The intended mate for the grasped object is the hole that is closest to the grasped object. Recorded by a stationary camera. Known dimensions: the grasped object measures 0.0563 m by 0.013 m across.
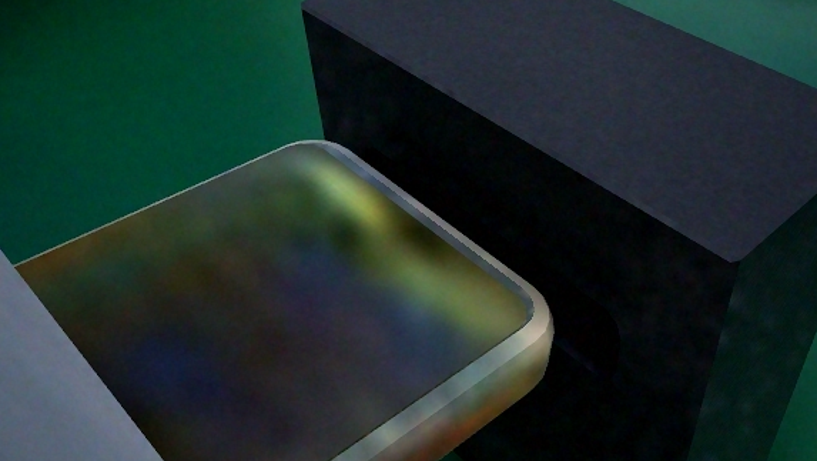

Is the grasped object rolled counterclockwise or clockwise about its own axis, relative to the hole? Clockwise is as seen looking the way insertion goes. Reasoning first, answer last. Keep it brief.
Across its leading end, its midline runs from [335, 160] to [557, 329]
Matched to the hole, that would run from [335, 163] to [557, 325]
So it's rolled about 2° clockwise
So: Clockwise
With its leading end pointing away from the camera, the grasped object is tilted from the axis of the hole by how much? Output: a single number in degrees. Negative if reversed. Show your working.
If it were straight, the grasped object would be seen about 63° from end-on
It's seen about 58° from end-on
Its rear end leans 63 - 58 = 5° towards the camera, so its leading end points away from the camera
So: 5
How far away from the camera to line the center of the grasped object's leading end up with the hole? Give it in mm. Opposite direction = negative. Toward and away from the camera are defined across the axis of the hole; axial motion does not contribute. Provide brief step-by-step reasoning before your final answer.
Leading end at [435, 236], hole at [477, 254]
Gap along the axis ≈ 9.5 mm
Pushed straight in, it lands at [479, 206]
Its miss has a component of 29.0 px towards the camera
Scale that way ≈ 3.03 px/mm
Offset = 29.0 / 3.03 = 9.6 mm
So: 9.6
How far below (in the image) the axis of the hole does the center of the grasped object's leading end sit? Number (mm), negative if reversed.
-6.2
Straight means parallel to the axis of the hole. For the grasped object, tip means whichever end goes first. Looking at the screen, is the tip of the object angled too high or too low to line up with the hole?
Too low
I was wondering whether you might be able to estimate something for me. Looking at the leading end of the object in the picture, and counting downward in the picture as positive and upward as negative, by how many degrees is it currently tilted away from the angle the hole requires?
+4°
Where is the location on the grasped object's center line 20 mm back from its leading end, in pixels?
[329, 295]
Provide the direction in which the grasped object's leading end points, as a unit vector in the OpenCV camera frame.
[0.75, -0.41, 0.52]
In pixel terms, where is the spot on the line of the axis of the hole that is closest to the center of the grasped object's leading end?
[435, 283]
